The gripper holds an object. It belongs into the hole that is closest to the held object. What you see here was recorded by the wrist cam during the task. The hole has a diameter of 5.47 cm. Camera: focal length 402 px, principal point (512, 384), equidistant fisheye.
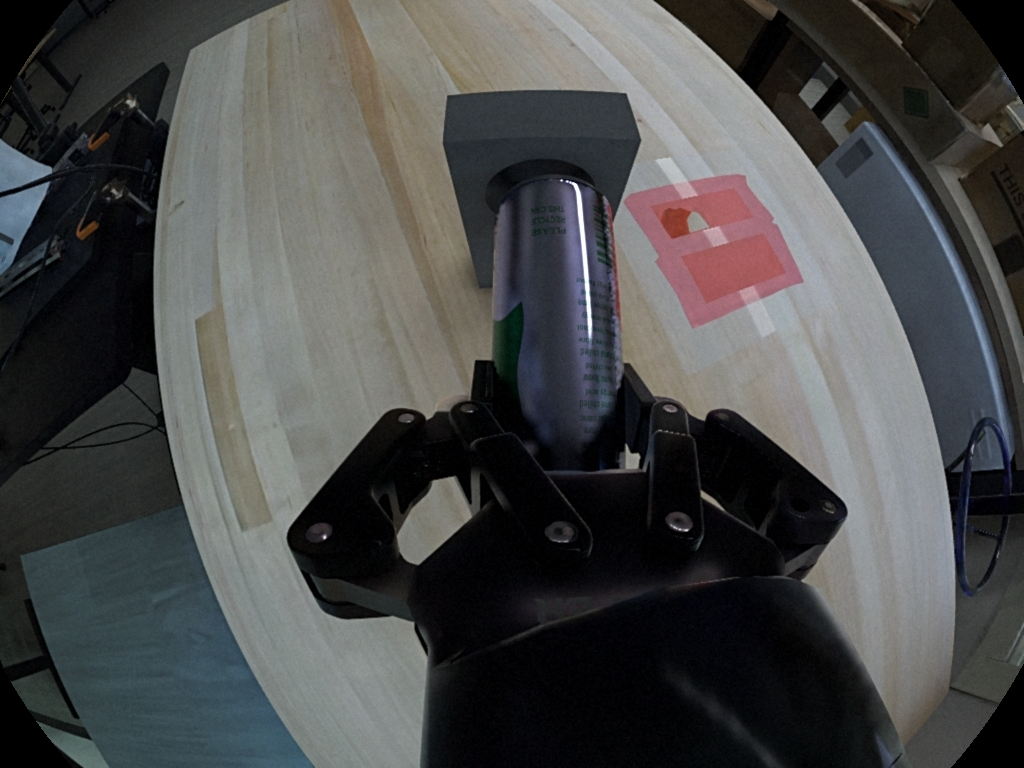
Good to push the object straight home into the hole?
Not yet. Tilt the object's tail end 3 deg to the right, pivoting on its leading end. Shift the object 5 mm to the left and 7 mm away from the viewer. Then slide it straight in.
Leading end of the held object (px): (552, 203)
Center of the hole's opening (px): (540, 195)
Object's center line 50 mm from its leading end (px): (556, 301)
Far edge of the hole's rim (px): (543, 224)
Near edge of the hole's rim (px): (536, 158)
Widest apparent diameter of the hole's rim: 112 px
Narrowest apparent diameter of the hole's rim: 66 px
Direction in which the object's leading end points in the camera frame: [0.01, -0.99, 0.17]
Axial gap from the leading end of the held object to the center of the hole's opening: 11 mm
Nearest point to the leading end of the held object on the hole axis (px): (542, 212)
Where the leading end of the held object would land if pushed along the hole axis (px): (551, 185)
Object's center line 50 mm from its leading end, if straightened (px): (561, 301)
